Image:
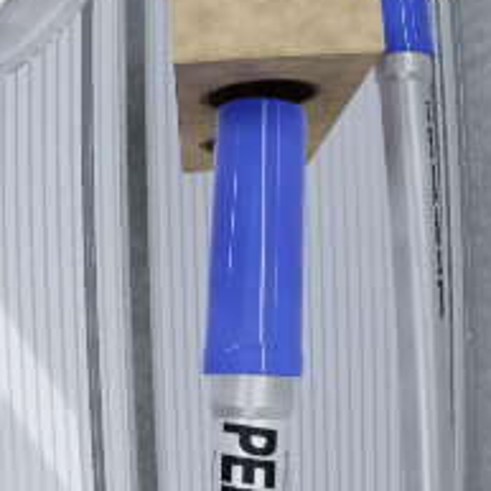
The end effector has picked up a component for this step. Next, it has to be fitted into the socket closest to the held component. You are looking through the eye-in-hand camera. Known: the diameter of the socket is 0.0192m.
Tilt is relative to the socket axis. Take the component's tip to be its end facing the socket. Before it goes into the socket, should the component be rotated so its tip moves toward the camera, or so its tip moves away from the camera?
It should be rotated so its tip moves toward the camera.

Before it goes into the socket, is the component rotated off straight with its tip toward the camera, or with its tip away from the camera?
It's rotated with its tip away from the camera.

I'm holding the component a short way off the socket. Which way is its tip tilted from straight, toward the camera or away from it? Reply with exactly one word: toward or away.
away

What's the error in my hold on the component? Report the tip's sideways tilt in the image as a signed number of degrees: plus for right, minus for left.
7°

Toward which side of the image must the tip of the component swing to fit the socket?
Left

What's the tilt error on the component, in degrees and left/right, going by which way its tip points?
7° right
